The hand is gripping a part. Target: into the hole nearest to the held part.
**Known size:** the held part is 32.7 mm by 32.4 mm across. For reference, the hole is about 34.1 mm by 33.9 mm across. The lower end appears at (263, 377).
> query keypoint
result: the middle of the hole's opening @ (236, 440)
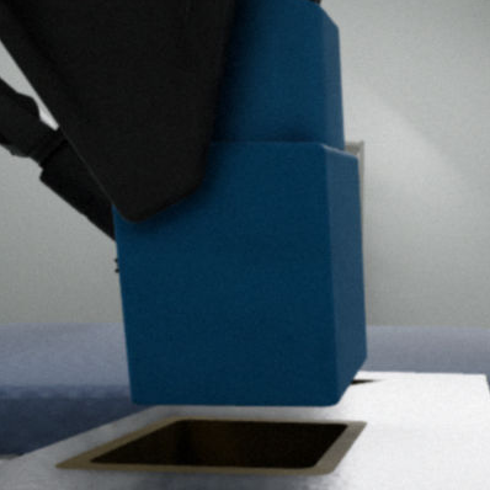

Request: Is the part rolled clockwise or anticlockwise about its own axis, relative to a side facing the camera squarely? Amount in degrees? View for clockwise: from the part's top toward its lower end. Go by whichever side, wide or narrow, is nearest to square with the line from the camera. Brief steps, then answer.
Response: Across its lower end, its midline runs from (172, 377) to (355, 378)
Square to the camera, that would run from (164, 385) to (355, 371)
So it's rolled about 18° clockwise
=> 18 degrees clockwise
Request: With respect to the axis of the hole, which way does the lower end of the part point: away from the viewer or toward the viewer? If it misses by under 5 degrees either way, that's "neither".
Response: Away
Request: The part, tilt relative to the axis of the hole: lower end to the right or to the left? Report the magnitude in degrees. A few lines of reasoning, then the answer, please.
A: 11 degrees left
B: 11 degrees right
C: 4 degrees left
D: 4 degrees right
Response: Lower end at (263, 377)
50 mm back along its center line: (243, 74)
If it were straight, that would be at (263, 85)
The difference has a component of 20.1 px to the left
At about 6.4 px/mm, that's 20.1 / 6.4 = 3.1 mm
Its top leans asin(3.1 / 50) = 4° that way, so its lower end points to the right
=> D
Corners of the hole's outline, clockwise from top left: (83, 463), (180, 419), (350, 423), (311, 469)
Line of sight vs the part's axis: 75 degrees
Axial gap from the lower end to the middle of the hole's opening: 10.6 mm
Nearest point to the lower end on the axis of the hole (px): (235, 379)
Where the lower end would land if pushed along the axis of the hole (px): (263, 437)
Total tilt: 8 degrees
